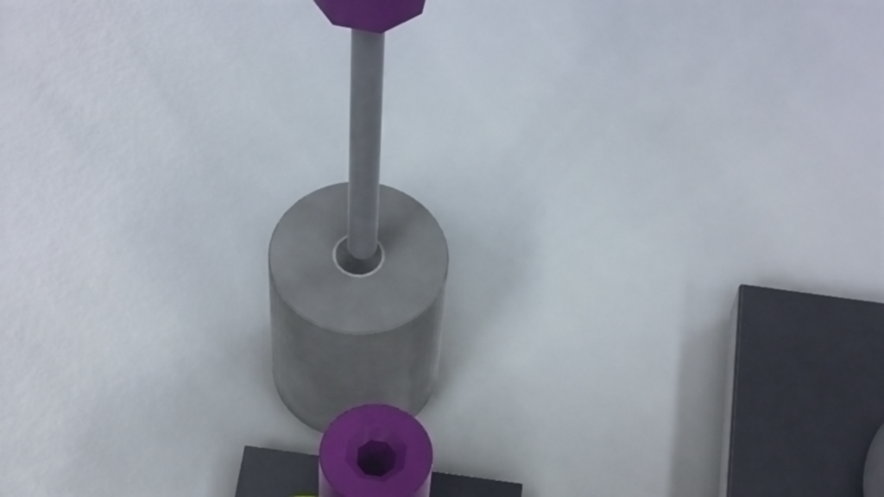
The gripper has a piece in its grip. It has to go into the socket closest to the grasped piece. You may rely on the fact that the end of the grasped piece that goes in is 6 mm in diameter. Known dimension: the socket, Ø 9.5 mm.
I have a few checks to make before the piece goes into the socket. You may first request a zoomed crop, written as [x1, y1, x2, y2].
[280, 170, 430, 320]
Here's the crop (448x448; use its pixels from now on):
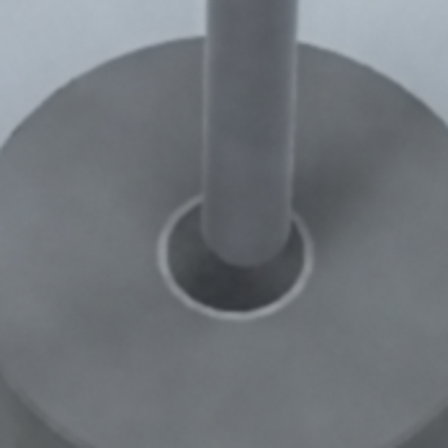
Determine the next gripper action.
Move the piece 1.4 mm farther from the camera. Then guide it straight in.
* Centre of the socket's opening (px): (235, 253)
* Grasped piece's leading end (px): (245, 239)
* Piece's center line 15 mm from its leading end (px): (249, 116)
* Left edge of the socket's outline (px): (166, 251)
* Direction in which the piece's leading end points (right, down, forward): [-0.05, 0.54, 0.84]
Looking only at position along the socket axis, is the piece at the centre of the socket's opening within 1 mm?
No
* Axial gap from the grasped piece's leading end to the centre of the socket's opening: 4.1 mm
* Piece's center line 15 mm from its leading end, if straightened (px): (249, 118)
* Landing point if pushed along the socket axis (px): (244, 271)
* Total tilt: 1 degree
